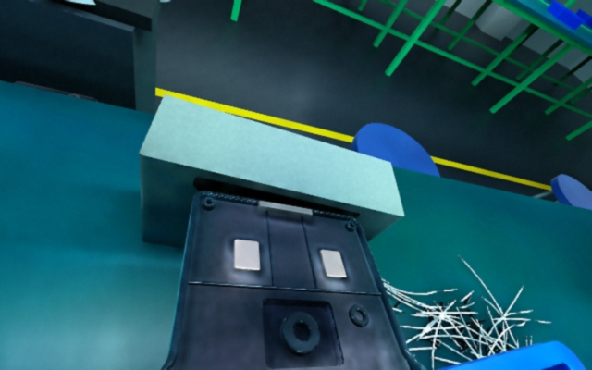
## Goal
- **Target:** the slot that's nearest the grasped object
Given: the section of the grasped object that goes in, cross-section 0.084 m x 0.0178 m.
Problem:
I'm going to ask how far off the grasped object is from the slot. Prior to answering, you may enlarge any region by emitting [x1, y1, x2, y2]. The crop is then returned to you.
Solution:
[140, 60, 450, 370]
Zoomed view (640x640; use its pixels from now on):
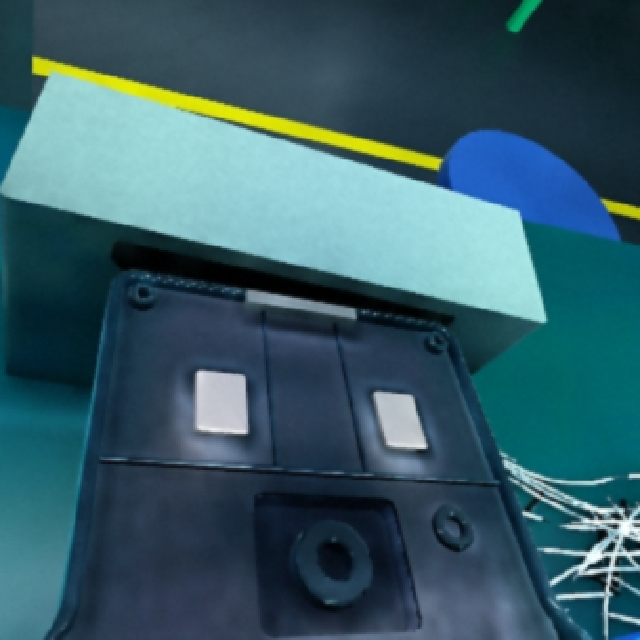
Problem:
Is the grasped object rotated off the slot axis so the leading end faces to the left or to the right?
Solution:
Left
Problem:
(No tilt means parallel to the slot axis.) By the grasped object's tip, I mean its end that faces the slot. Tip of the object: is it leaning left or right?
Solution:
Left.
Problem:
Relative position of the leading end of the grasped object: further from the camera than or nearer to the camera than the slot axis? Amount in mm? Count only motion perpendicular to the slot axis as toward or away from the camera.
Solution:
1.6 mm further
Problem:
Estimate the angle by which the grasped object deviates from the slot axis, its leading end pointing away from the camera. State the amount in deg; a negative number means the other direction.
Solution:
10
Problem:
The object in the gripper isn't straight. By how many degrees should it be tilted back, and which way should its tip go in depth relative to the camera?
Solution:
10°, tip toward the camera
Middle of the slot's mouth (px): (288, 300)
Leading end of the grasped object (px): (289, 319)
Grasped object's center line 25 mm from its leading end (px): (301, 408)
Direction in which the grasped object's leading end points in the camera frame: [-0.14, -0.68, 0.72]
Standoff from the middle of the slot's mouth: 4.3 mm
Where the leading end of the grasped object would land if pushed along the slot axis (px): (289, 304)
